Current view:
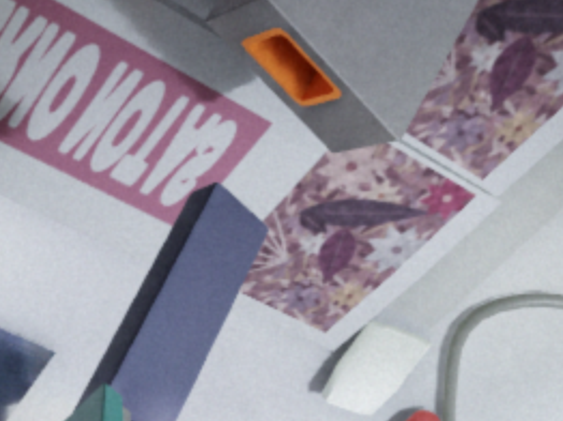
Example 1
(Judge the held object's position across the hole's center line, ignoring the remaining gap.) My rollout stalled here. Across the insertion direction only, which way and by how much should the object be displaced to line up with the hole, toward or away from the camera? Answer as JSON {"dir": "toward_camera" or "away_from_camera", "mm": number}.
{"dir": "away_from_camera", "mm": 2.1}
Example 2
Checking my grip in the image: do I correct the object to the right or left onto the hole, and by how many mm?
Left, 4.4 mm
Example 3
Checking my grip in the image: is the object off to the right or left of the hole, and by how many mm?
Right, 4.4 mm
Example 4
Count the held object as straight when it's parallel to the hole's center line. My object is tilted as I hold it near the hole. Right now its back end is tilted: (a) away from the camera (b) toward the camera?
b
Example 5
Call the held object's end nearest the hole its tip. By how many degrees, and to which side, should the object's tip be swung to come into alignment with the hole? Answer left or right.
3 degrees, right
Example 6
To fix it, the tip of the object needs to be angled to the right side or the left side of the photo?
It needs to be angled to the right side.
